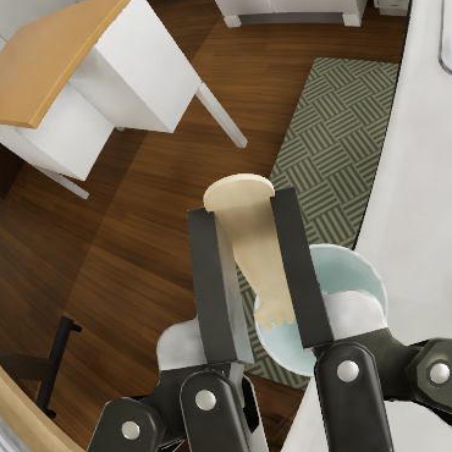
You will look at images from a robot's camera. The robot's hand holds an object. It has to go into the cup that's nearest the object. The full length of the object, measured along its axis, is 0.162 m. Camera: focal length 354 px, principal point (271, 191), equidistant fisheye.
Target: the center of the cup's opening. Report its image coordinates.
(318, 308)
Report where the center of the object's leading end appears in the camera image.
(285, 324)
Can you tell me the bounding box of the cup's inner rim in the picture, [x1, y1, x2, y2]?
[256, 246, 384, 373]
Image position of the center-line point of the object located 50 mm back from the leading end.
(278, 306)
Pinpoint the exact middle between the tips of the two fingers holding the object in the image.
(247, 217)
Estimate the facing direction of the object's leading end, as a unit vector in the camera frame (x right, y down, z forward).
[0.11, 0.54, 0.84]
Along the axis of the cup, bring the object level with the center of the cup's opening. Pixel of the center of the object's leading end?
(287, 325)
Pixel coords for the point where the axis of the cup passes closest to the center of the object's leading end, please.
(316, 307)
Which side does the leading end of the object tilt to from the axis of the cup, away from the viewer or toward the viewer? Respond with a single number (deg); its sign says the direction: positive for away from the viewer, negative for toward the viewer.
9
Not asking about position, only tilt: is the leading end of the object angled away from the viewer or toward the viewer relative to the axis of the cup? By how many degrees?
Away, 9°
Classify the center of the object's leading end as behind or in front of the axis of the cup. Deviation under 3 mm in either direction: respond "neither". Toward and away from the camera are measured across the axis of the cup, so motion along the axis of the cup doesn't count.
Behind
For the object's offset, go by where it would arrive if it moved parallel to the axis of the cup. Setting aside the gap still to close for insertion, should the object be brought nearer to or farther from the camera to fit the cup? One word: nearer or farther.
nearer
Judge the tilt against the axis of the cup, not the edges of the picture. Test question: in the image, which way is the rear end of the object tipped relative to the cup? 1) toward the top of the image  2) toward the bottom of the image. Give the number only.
1
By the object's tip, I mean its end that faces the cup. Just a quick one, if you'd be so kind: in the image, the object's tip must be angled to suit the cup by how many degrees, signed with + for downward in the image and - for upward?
-10°
